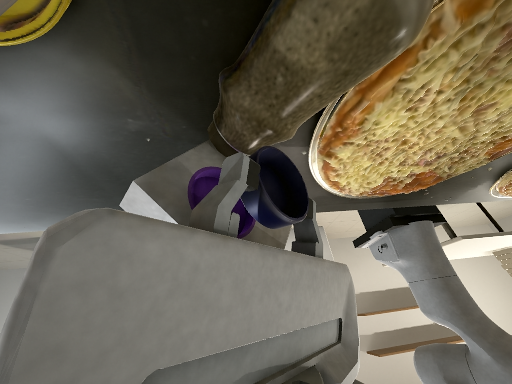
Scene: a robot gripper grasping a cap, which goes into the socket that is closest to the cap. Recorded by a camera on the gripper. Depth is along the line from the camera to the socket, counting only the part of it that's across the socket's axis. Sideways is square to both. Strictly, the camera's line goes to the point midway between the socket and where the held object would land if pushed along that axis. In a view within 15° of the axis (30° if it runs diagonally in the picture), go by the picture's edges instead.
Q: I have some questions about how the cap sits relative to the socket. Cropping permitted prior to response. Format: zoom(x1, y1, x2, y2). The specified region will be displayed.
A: zoom(160, 130, 330, 300)
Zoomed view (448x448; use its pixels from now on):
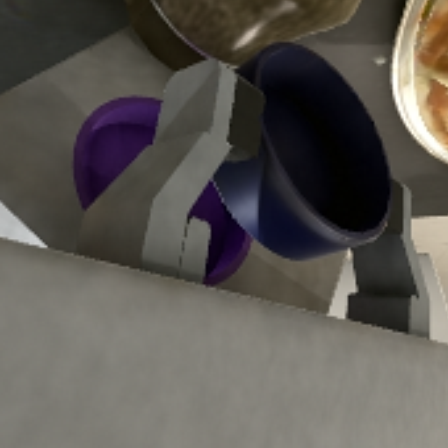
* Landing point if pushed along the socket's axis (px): (206, 212)
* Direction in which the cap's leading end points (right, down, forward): [-0.69, 0.38, 0.61]

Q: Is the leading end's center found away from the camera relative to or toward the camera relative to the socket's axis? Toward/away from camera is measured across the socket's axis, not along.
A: Away
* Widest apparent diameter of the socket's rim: 195 px
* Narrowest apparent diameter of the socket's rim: 141 px
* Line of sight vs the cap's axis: 54.4°
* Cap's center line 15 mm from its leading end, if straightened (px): (314, 139)
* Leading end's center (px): (275, 165)
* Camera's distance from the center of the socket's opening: 16.3 cm
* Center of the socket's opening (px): (174, 185)
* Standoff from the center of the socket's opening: 32.8 mm

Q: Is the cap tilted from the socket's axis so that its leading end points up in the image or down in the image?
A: Up

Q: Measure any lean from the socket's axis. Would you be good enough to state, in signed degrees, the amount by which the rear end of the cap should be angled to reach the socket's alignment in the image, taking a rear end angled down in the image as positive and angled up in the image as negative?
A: -4.9°
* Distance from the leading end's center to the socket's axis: 13.7 mm
